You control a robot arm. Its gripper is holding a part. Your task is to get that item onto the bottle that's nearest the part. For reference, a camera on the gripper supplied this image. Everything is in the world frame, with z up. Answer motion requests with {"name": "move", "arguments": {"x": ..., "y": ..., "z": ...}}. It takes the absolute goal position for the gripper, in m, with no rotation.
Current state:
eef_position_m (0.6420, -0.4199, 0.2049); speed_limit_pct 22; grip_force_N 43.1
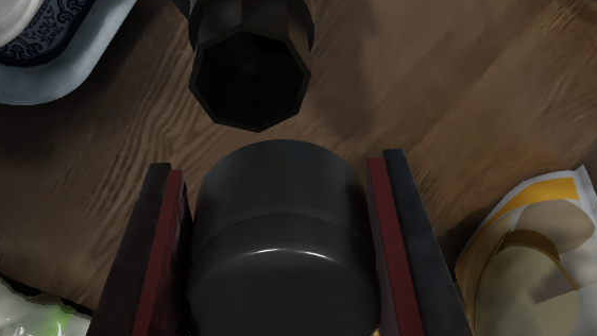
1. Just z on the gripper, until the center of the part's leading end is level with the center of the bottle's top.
{"name": "move", "arguments": {"x": 0.6420, "y": -0.4199, "z": 0.1747}}

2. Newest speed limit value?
22%
